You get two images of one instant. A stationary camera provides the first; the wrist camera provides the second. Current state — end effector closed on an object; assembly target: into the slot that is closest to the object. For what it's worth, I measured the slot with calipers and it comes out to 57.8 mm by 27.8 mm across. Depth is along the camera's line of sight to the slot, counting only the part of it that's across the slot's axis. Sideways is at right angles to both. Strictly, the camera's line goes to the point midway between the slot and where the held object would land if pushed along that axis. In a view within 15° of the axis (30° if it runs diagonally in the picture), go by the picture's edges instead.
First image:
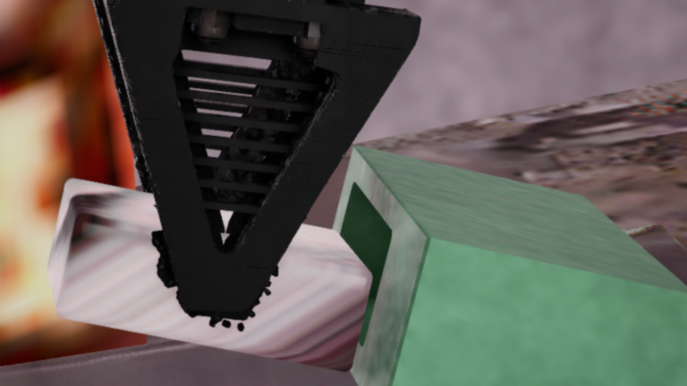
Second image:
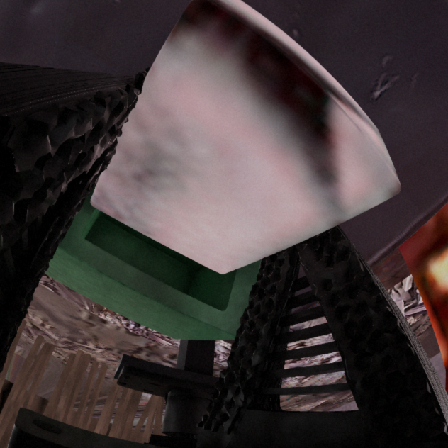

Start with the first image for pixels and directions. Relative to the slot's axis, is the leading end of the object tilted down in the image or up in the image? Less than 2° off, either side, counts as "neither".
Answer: neither
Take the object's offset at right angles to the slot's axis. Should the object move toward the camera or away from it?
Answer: away
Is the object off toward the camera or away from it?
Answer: toward
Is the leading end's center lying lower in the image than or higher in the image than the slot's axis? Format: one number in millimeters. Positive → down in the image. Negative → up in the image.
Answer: +9.5
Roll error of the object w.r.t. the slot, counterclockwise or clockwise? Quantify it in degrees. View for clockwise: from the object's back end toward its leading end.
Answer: 3° counterclockwise
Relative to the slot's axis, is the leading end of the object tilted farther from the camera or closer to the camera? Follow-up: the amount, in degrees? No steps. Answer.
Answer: 1° closer
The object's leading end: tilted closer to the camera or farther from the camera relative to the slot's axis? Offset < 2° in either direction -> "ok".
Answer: ok
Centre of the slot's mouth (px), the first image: [358, 260]
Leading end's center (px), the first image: [345, 299]
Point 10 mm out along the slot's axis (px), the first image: [317, 252]
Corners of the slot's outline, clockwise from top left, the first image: [353, 179], [393, 232], [362, 349], [326, 287]
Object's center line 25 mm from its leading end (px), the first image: [242, 279]
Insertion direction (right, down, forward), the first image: [0.96, 0.21, 0.19]
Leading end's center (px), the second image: [169, 216]
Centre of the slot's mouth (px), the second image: [171, 244]
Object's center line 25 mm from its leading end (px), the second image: [207, 182]
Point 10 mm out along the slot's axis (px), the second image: [184, 235]
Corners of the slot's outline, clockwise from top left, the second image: [118, 174], [241, 249], [225, 312], [78, 235]
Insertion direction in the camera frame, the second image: [-0.47, 0.40, 0.79]
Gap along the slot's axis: 1.6 mm
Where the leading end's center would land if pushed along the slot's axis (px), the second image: [167, 218]
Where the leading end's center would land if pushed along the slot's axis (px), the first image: [352, 301]
